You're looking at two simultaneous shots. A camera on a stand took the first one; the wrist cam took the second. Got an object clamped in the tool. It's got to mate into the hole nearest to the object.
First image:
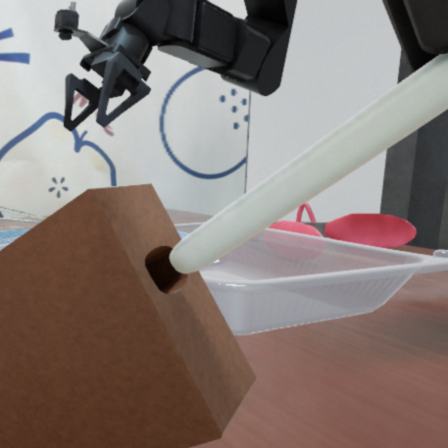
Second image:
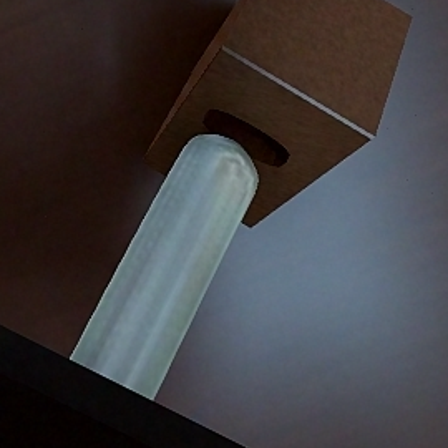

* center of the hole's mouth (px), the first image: (167, 269)
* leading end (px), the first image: (176, 265)
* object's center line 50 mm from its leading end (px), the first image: (394, 113)
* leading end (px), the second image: (232, 145)
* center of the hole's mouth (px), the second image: (245, 138)
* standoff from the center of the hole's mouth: 3.1 mm
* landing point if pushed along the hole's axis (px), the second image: (237, 134)
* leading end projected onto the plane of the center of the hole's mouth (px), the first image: (165, 271)
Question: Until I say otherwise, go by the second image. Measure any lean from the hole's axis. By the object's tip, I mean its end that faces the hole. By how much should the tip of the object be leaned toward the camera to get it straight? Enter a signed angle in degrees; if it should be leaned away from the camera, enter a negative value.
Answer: 7°
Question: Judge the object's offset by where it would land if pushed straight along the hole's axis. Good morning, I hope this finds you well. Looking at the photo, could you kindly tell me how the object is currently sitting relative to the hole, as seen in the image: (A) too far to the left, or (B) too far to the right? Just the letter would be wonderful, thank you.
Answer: A
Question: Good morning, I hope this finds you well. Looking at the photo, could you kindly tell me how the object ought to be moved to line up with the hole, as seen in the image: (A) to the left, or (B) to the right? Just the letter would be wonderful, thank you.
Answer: B
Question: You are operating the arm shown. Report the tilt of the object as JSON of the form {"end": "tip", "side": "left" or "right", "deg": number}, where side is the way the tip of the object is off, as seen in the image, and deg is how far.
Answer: {"end": "tip", "side": "right", "deg": 2}
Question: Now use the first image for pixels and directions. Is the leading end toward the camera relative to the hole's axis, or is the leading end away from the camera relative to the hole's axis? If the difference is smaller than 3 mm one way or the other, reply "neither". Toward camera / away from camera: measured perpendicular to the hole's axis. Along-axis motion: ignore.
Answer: neither
